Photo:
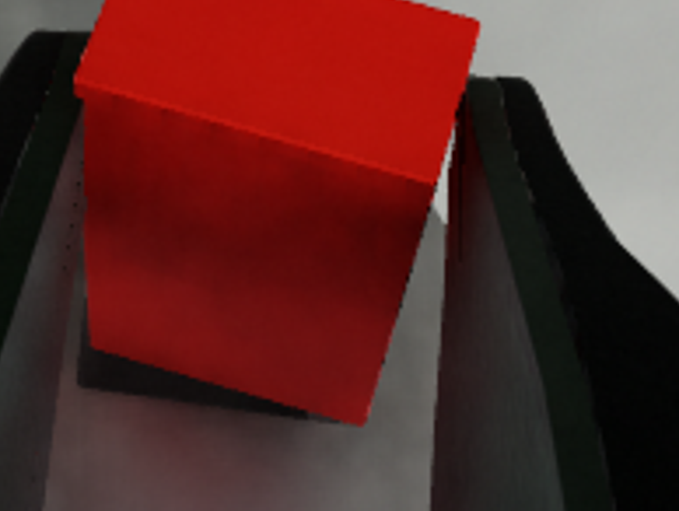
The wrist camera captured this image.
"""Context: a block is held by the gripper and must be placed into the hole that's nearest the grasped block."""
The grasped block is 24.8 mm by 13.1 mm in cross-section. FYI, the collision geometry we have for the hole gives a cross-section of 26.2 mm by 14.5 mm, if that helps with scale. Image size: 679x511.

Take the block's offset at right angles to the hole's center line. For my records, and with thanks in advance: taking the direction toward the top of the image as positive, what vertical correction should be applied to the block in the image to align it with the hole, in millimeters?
+0.6 mm

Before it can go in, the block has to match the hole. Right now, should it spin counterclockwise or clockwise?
counterclockwise

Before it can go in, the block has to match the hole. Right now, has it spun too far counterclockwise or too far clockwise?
clockwise

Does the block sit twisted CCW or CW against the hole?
It sits twisted 14° CW.

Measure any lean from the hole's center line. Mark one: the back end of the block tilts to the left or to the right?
left

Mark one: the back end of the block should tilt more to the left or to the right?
right

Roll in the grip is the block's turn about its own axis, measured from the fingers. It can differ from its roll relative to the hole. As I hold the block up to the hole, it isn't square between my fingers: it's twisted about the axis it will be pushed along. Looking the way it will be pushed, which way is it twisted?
Clockwise
